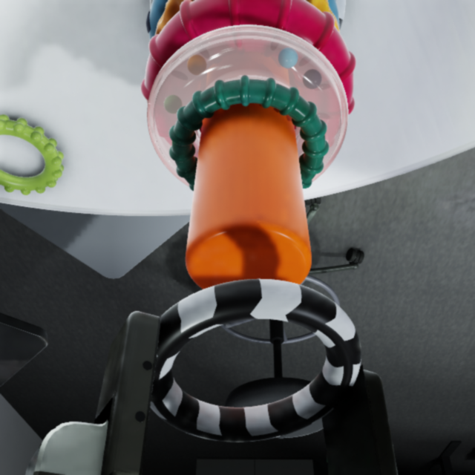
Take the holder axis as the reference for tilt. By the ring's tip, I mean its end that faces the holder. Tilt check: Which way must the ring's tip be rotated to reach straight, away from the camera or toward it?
The tip must be rotated 12° toward the camera.
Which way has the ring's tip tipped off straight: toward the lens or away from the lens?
Away from the lens, by 12°.
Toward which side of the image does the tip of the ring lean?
Left
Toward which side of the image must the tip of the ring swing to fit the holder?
Right
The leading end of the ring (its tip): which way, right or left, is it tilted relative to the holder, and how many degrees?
Left, 6°
